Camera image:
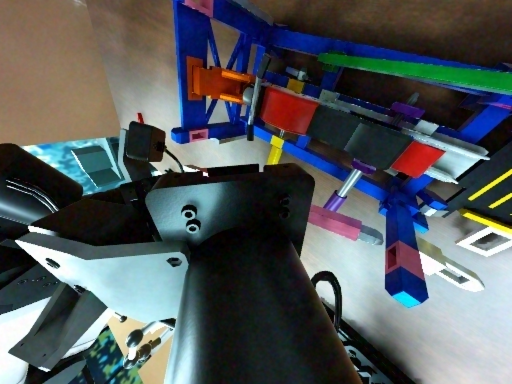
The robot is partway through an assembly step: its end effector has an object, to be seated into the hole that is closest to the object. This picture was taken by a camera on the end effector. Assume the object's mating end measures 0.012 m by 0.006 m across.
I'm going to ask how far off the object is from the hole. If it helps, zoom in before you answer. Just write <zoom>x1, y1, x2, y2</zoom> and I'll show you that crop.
<zoom>310, 180, 420, 290</zoom>
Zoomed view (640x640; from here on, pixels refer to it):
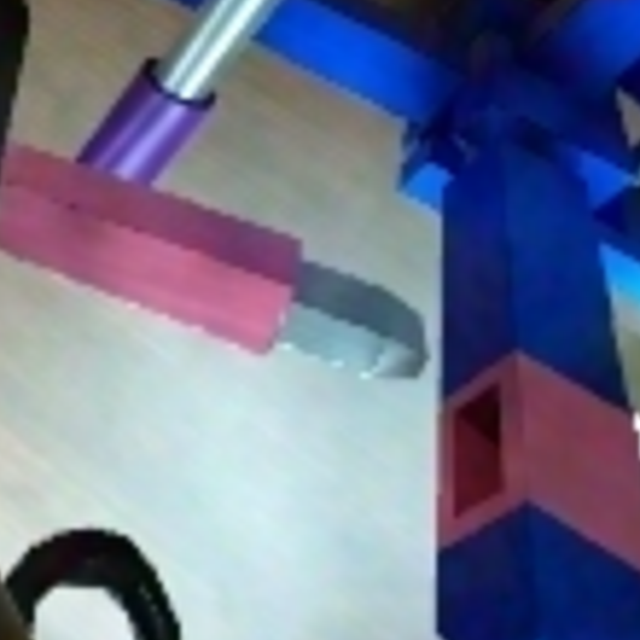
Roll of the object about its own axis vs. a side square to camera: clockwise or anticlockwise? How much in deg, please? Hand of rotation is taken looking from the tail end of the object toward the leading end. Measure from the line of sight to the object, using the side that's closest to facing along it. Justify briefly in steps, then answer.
Across its leading end, its midline runs from (412, 363) to (428, 331)
Square to the camera, that would run from (413, 365) to (427, 329)
So it's rolled about 26° clockwise
=> 26 degrees clockwise
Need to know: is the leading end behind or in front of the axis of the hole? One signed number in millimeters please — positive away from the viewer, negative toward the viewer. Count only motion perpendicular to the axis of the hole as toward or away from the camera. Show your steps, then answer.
Leading end at (420, 347), hole at (478, 448)
Gap along the axis ≈ 8.3 mm
Pushed straight in, it lands at (501, 396)
Its miss has a component of 14.6 px away from the viewer
Scale that way ≈ 4.79 px/mm
Offset = 14.6 / 4.79 = 3.0 mm
=> 3.0
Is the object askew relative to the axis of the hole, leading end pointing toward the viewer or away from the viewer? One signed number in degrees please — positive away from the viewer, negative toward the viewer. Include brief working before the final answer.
If it were straight, the object would be seen about 71° from end-on
It's seen about 78° from end-on
Its tail end leans 78 - 71 = 7° away from the viewer, so its leading end points toward the viewer
=> -7
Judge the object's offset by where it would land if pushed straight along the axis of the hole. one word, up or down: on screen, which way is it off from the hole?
up
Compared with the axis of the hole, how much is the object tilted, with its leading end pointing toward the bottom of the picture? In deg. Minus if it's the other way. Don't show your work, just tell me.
-14
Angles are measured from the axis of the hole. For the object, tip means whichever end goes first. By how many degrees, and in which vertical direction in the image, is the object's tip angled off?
14° up
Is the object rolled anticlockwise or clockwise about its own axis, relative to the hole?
Anticlockwise
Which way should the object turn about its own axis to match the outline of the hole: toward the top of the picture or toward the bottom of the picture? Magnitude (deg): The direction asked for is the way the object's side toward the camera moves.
10 degrees down
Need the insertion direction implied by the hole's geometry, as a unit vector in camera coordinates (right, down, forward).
[0.77, 0.53, -0.36]
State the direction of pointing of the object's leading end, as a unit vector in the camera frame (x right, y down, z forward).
[0.82, 0.30, -0.49]
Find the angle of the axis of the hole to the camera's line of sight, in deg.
68
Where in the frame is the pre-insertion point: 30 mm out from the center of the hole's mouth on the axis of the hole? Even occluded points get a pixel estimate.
(204, 276)
